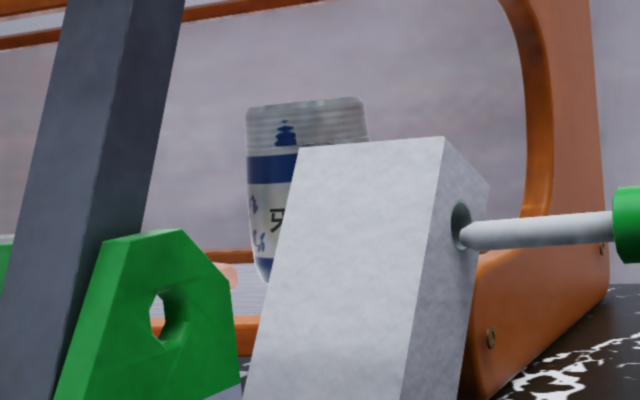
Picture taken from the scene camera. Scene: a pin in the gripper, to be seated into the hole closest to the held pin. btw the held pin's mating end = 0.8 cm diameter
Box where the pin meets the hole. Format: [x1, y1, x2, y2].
[420, 160, 560, 300]
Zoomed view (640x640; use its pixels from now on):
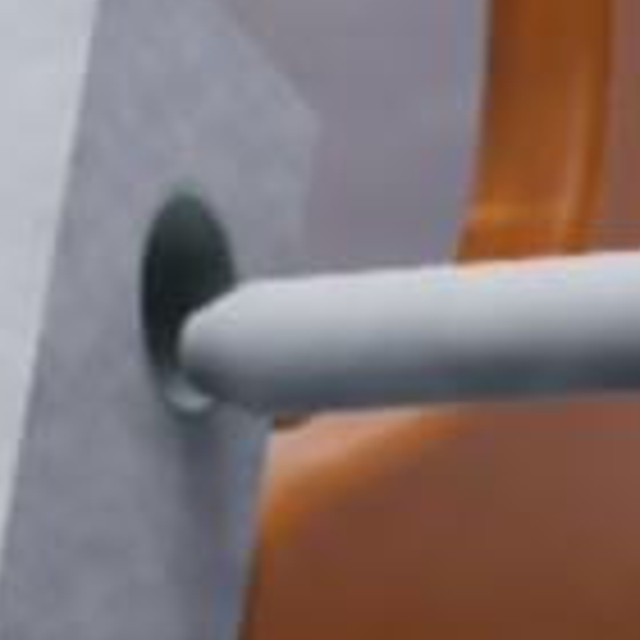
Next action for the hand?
Tilt the pin's rear end 3 deg down in the image and 7 deg towards the camera, pivoting on its leading end. Shift the pin 3.1 mm up in the image. Then push it straight in.
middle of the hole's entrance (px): (189, 302)
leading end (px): (190, 354)
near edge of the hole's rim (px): (140, 303)
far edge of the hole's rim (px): (236, 301)
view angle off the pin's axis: 71 deg
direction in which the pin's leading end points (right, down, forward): [-0.90, 0.09, 0.44]
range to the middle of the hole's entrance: 31.3 cm
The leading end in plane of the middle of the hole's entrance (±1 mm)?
yes
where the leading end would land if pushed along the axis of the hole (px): (182, 355)
